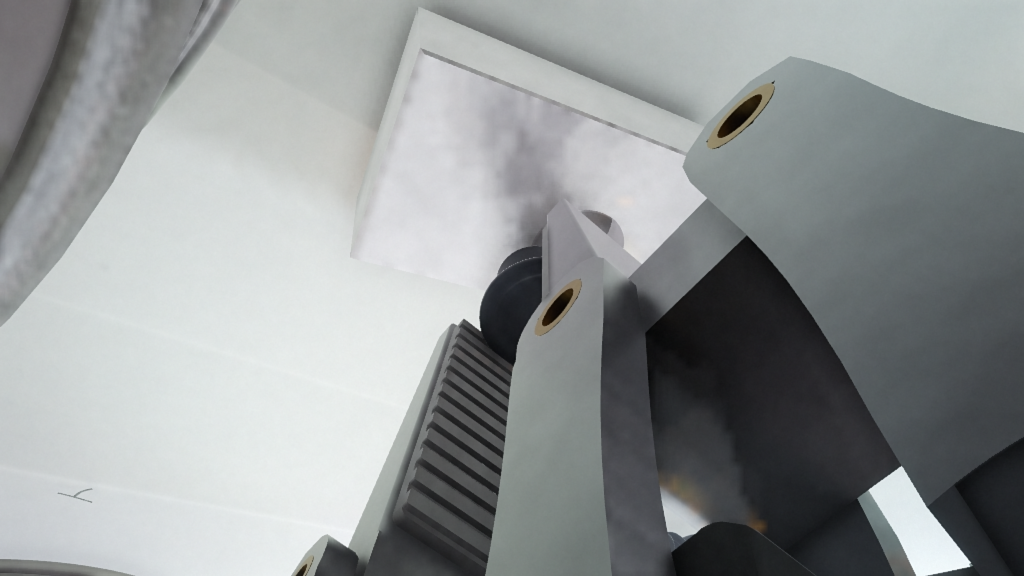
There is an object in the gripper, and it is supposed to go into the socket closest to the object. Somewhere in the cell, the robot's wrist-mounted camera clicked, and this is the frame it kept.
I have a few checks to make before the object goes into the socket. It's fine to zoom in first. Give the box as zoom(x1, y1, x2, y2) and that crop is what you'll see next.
zoom(390, 110, 700, 420)
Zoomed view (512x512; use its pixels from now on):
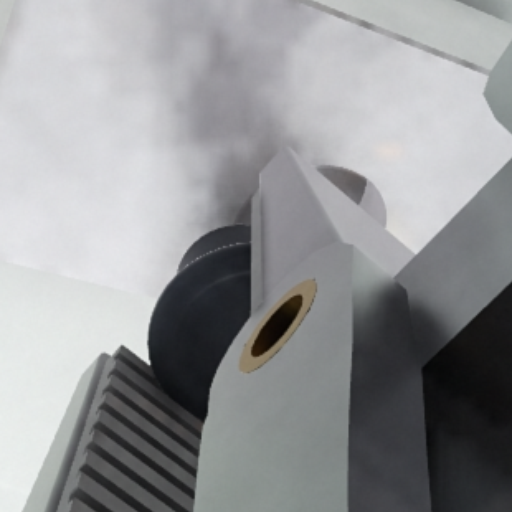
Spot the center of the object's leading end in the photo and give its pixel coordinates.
[236, 279]
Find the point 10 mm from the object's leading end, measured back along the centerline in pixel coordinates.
[246, 315]
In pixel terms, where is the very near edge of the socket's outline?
[292, 169]
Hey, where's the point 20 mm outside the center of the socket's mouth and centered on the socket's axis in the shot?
[345, 332]
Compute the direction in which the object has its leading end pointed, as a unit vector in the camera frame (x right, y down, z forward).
[-0.08, -0.46, 0.88]
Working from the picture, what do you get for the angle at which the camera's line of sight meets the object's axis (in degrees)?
28 degrees
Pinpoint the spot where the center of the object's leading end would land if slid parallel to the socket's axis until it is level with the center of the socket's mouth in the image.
[230, 254]
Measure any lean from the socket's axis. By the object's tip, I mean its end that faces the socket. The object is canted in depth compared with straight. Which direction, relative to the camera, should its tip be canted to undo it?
Toward the camera
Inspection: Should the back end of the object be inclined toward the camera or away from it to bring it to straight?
The back end should be inclined 14° away from the camera.
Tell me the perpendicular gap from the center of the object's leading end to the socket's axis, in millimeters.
11.1 mm
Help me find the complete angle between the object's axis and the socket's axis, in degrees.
14 degrees
